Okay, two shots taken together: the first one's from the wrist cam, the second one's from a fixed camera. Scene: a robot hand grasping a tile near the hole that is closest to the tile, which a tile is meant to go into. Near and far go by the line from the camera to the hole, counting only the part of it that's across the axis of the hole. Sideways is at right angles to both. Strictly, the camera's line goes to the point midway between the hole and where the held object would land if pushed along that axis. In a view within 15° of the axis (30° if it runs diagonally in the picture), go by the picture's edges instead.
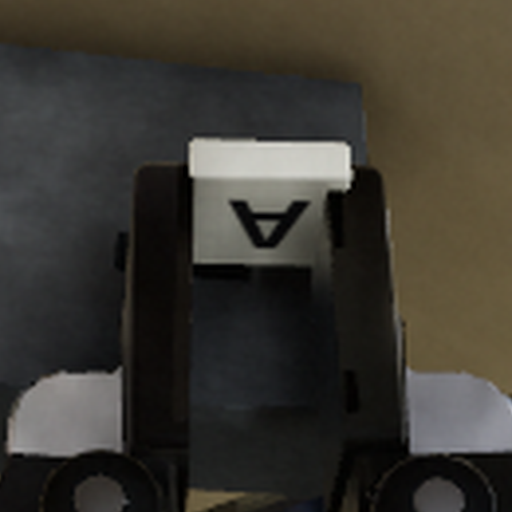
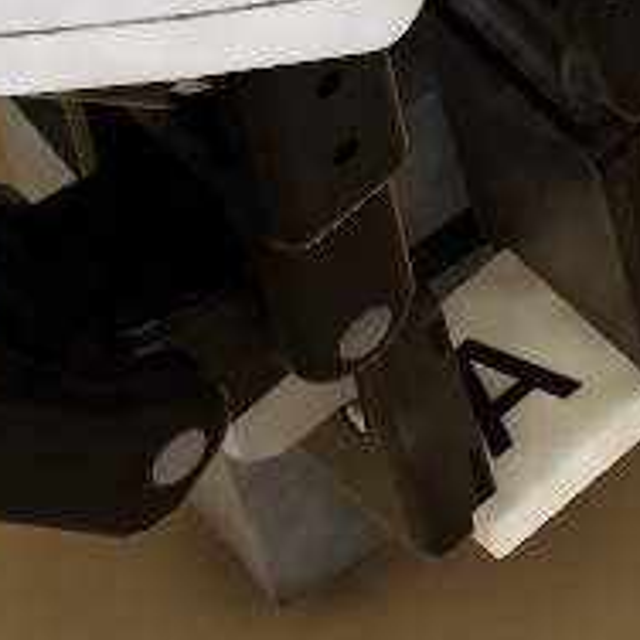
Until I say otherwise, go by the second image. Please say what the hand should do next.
Swing the tile's back end 6 degrees left, pivoting on its leading end. Move the tile 8.1 mm right and 4.3 mm to the far side. Then guide it straight in.
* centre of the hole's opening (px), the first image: x=188, y=256
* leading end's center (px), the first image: x=262, y=248
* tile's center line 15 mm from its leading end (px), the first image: x=268, y=177
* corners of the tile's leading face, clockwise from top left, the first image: x=189, y=228, x=334, y=231, x=336, y=268, x=188, y=265
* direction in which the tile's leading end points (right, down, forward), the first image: [-0.11, 0.70, 0.71]
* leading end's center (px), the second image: x=427, y=332
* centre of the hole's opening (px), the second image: x=470, y=229
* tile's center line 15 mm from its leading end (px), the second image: x=550, y=443
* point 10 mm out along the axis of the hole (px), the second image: x=540, y=310
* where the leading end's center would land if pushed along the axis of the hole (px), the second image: x=378, y=274
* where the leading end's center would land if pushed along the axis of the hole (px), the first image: x=254, y=277
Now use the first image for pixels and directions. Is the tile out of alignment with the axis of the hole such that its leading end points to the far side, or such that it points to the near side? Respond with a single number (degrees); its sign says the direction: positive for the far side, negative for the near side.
1
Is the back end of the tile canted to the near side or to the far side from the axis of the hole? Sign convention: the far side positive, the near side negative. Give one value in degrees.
-1
